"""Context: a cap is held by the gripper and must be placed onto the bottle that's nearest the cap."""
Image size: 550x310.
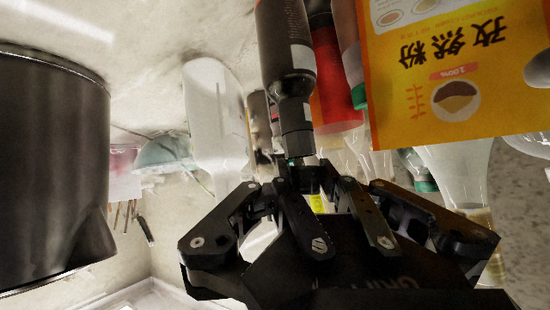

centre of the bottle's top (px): (300, 156)
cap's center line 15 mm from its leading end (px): (301, 183)
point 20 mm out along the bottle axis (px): (304, 178)
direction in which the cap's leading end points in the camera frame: [-0.02, -0.99, 0.11]
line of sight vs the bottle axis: 85°
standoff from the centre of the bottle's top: 8.7 mm
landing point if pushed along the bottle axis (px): (299, 157)

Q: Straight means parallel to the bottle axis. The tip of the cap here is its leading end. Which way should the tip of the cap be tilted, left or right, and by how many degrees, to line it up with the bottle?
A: Left, 7 degrees
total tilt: 7°
